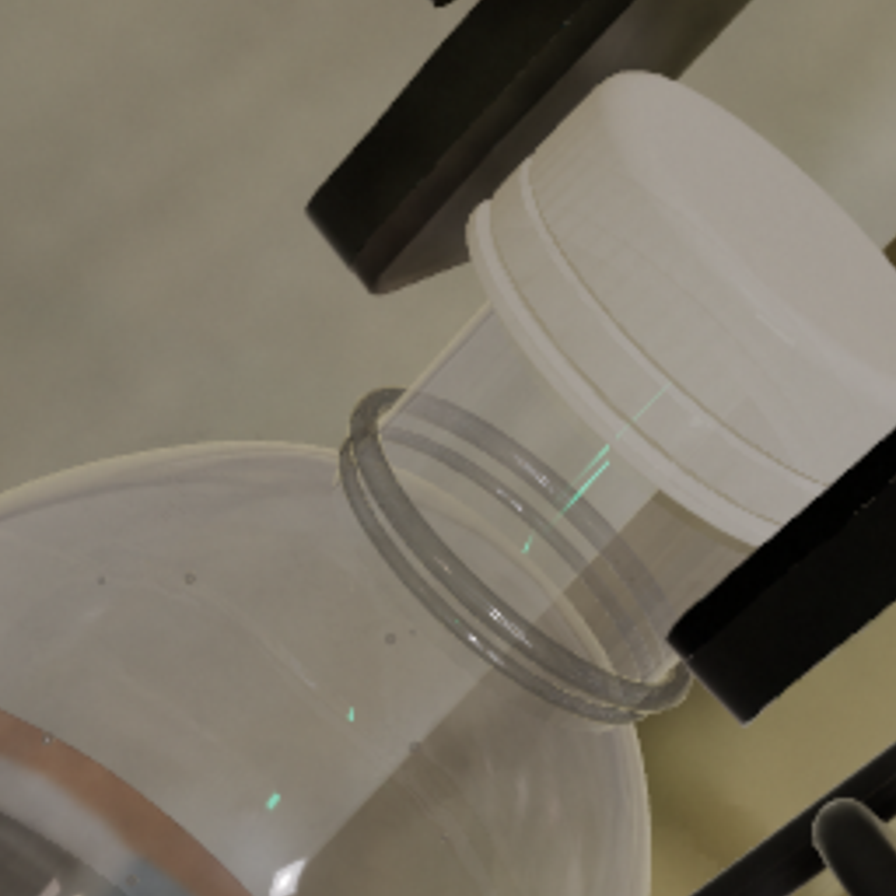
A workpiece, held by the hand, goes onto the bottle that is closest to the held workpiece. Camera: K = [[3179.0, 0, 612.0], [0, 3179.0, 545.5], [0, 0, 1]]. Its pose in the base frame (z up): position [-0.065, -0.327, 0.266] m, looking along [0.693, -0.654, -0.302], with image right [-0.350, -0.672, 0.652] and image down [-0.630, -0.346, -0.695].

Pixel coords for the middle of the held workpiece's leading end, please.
[650, 377]

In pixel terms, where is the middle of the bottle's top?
[532, 535]

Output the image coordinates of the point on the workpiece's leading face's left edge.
[476, 207]

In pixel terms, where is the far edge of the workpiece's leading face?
[698, 326]

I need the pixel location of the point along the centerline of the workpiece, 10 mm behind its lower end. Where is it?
[764, 259]

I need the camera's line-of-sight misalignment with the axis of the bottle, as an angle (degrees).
72°

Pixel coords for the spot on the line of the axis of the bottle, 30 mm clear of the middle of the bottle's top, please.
[846, 195]

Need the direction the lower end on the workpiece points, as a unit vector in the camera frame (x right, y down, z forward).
[-0.66, 0.66, 0.35]

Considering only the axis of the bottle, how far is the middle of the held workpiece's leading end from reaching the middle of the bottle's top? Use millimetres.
16.3 mm

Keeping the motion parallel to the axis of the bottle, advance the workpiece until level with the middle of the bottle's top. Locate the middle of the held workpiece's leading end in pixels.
[474, 567]

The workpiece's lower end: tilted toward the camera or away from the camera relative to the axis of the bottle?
Away

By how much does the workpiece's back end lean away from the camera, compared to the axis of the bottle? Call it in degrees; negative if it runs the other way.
-3

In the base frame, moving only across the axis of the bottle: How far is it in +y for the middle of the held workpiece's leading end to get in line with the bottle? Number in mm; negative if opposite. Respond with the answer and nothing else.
-9.0

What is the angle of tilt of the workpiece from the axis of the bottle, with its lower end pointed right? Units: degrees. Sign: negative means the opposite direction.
-1

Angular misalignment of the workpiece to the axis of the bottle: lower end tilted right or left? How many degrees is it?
Left, 1°

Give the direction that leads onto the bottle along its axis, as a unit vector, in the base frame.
[0.00, 0.00, -1.00]

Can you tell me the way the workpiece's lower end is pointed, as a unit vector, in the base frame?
[0.05, -0.02, -1.00]

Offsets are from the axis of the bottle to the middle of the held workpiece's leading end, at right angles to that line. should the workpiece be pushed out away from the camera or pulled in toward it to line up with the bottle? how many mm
pushed out away from the camera, 12.1 mm

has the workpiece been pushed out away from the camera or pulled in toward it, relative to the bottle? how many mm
pulled in toward the camera, 12.1 mm

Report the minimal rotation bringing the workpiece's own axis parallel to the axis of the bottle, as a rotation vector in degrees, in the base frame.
[1, 3, 0]
